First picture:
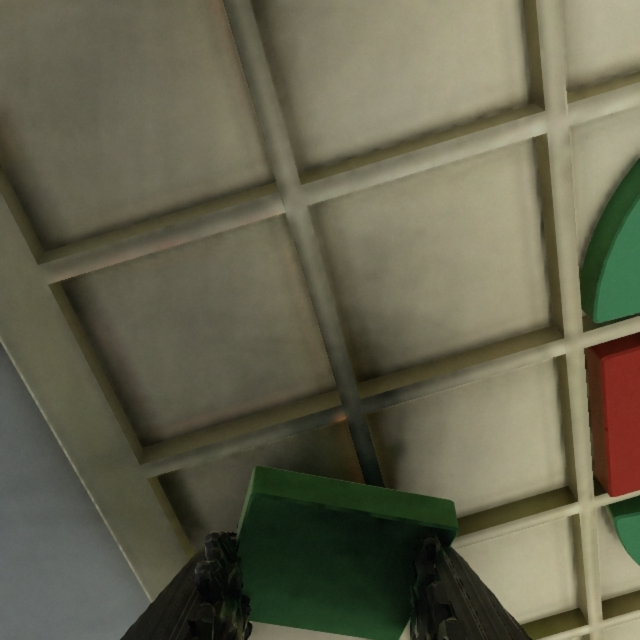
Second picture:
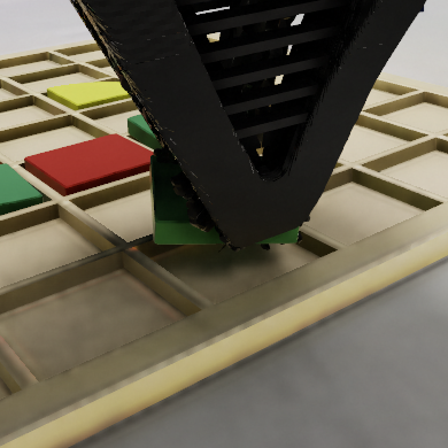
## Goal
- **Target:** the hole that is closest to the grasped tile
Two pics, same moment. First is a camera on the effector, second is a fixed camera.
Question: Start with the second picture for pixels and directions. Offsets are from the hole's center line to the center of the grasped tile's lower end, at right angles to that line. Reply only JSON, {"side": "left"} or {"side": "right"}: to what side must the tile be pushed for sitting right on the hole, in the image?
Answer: {"side": "right"}

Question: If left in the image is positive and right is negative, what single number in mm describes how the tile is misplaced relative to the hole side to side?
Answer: +2.4 mm

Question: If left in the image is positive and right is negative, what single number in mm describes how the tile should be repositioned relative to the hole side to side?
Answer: -2.4 mm

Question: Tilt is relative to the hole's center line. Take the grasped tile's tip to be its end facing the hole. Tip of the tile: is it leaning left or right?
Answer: Left.

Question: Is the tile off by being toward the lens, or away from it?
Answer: Away from the lens, 6.8 mm.

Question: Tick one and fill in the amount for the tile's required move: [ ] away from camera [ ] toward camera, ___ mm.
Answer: Toward camera, 6.8 mm

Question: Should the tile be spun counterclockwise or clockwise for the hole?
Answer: Counterclockwise

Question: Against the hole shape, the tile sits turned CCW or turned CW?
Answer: CW

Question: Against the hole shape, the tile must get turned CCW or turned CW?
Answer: CCW

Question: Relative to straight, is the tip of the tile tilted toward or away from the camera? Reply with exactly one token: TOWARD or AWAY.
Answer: AWAY

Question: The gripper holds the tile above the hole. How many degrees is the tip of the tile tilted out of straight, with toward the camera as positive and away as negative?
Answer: -6°
